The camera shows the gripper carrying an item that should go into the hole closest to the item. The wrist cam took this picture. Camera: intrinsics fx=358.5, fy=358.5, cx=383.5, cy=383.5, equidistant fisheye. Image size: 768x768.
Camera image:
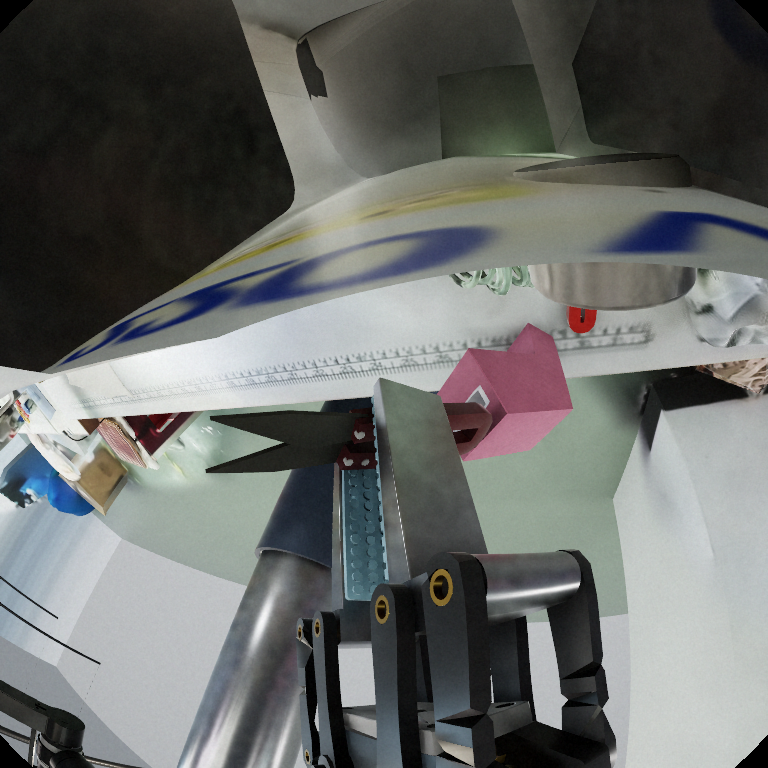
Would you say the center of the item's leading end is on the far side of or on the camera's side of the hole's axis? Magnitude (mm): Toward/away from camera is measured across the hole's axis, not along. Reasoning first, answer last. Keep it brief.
Leading end at (481, 428), hole at (468, 413)
Gap along the axis ≈ 4.0 mm
Pushed straight in, it lands at (487, 427)
Its miss has a component of 18.5 px towards the camera
Scale that way ≈ 1.45 px/mm
Offset = 18.5 / 1.45 = 12.8 mm
Answer: Camera's side, 12.8 mm

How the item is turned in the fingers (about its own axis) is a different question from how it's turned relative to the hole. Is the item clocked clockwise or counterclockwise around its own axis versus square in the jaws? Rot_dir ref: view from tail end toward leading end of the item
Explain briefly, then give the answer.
Across its leading end, its midline runs from (476, 422) to (486, 433)
Square in the fingers, that would run from (477, 421) to (485, 435)
So it's rolled about 14° counterclockwise
Answer: Counterclockwise

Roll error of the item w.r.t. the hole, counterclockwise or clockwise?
Counterclockwise

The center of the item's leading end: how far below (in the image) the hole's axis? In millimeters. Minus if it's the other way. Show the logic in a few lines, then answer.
Leading end at (481, 428), hole at (468, 413)
Gap along the axis ≈ 4.0 mm
Pushed straight in, it lands at (487, 427)
Its miss has a component of 15.3 px down in the image
Scale that way ≈ 2.15 px/mm
Offset = 15.3 / 2.15 = 7.1 mm
Answer: 7.1

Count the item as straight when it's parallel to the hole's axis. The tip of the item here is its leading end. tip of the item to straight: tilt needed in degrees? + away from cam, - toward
-8°

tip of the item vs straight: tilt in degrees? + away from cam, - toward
+8°

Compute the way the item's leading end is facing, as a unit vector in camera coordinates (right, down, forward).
[0.81, 0.02, 0.58]

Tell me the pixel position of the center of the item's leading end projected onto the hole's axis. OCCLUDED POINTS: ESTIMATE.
(461, 414)

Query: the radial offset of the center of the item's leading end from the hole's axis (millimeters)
14.6 mm
